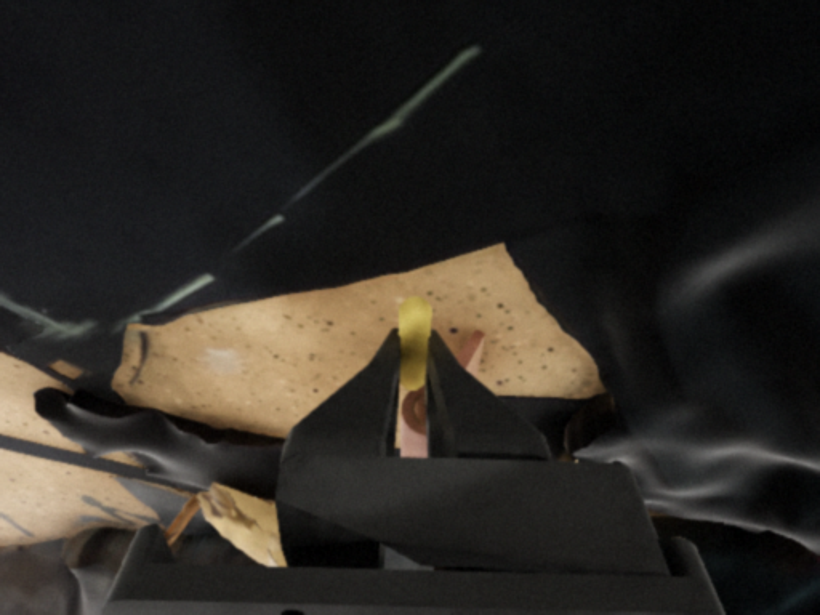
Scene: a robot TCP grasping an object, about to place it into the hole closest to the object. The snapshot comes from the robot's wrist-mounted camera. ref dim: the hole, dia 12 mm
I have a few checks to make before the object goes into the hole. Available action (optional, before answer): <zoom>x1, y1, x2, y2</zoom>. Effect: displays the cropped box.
<zoom>360, 260, 530, 430</zoom>
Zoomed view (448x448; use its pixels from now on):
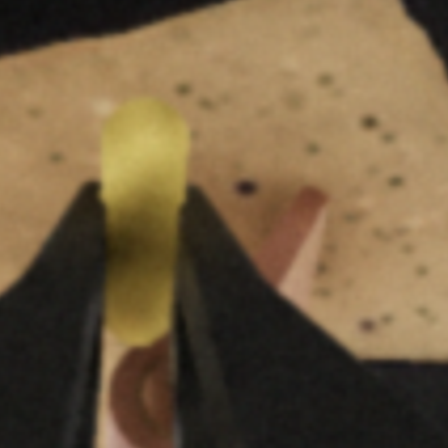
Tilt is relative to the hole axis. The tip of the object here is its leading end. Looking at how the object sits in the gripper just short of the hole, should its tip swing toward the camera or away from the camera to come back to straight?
Its tip should swing 6° away from the camera.
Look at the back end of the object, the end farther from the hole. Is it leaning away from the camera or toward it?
Away
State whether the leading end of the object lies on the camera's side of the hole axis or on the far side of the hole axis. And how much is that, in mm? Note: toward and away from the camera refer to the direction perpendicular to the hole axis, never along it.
Far side, 4 mm
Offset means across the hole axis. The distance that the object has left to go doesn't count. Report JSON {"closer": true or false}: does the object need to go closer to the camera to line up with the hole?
{"closer": true}
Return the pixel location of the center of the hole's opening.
(187, 395)
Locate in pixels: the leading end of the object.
(136, 328)
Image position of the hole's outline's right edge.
(231, 398)
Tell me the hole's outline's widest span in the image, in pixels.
88 px
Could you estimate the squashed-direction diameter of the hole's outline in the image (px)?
76 px
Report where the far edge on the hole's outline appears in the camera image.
(188, 357)
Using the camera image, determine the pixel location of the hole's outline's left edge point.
(142, 392)
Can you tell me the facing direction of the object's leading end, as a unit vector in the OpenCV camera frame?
[-0.03, 0.73, 0.68]
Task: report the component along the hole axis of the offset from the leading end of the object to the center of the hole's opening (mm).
9 mm
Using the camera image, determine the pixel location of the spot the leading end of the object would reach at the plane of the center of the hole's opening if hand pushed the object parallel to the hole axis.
(135, 363)
